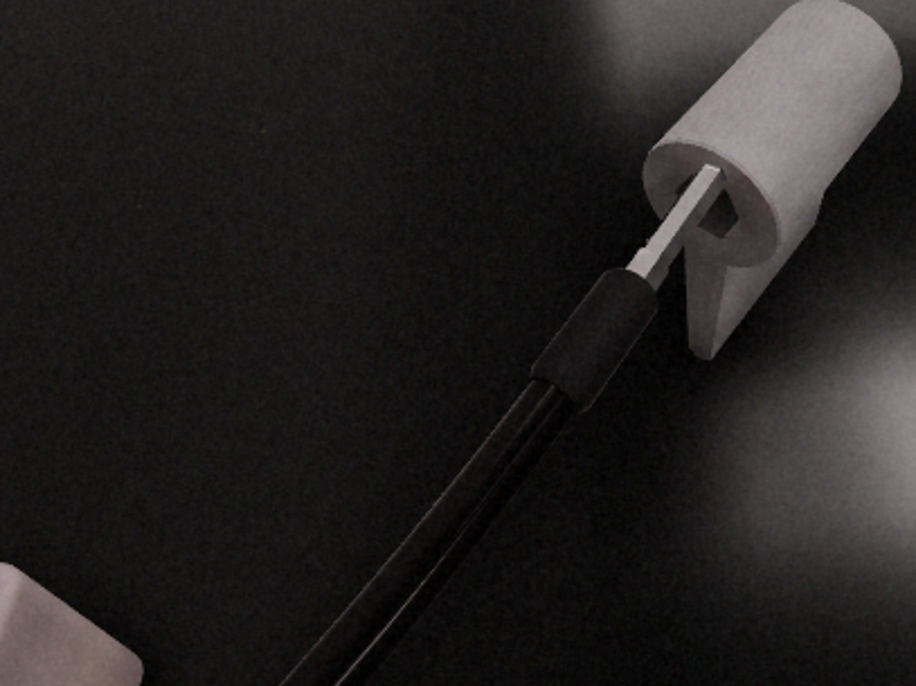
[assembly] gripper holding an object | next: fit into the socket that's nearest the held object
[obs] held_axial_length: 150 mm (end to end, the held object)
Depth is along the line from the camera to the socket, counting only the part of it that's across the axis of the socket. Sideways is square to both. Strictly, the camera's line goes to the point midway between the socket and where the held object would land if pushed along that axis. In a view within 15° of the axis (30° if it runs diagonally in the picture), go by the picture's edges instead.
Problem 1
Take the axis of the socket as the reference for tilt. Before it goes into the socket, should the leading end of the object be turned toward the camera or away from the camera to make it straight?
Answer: toward
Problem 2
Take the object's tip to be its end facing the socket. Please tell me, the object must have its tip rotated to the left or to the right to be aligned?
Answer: To the right.
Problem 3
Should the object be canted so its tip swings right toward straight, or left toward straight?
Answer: Right
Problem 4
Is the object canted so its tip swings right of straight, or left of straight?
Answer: Left
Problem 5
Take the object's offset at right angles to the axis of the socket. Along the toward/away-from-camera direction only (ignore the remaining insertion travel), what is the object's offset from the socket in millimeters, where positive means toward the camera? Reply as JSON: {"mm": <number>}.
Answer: {"mm": 7}
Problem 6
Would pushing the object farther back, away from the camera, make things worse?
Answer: No
